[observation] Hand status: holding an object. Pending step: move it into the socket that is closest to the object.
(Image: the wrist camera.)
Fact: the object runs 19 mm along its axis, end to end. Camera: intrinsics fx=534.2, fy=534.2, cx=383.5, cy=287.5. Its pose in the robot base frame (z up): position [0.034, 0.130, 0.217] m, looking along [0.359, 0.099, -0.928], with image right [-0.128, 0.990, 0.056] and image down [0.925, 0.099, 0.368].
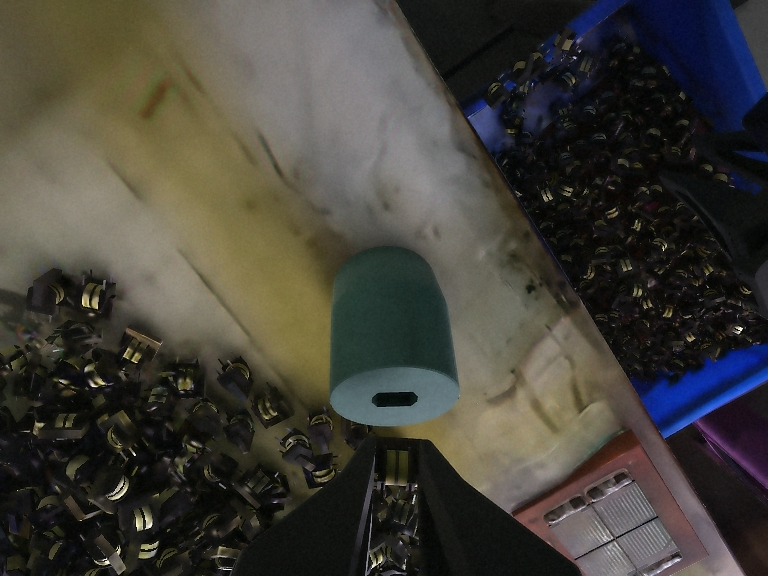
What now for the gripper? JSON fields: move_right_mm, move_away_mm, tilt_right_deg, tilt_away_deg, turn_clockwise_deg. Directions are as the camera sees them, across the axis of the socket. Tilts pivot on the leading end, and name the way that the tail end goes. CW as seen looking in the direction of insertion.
{"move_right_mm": -0.1, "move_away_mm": 5.4, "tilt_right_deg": 5, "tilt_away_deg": -4, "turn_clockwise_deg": 0}
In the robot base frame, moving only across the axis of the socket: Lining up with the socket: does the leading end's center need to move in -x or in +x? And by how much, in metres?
+x, 0.0046 m
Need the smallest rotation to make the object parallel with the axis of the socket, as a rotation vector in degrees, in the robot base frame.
[-4, -5, 3]
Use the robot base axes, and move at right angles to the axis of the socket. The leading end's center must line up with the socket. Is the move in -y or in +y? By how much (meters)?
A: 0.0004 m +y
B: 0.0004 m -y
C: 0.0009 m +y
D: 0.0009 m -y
C
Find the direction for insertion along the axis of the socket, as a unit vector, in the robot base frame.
[-0.50, -0.06, -0.87]
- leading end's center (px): [397, 439]
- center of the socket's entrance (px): [394, 399]
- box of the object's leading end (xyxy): [373, 436, 421, 442]
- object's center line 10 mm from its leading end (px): [396, 471]
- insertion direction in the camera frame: [-0.04, -0.78, 0.62]
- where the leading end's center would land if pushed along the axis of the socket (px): [394, 392]
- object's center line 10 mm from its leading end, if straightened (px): [399, 470]
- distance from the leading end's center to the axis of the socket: 0.0054 m
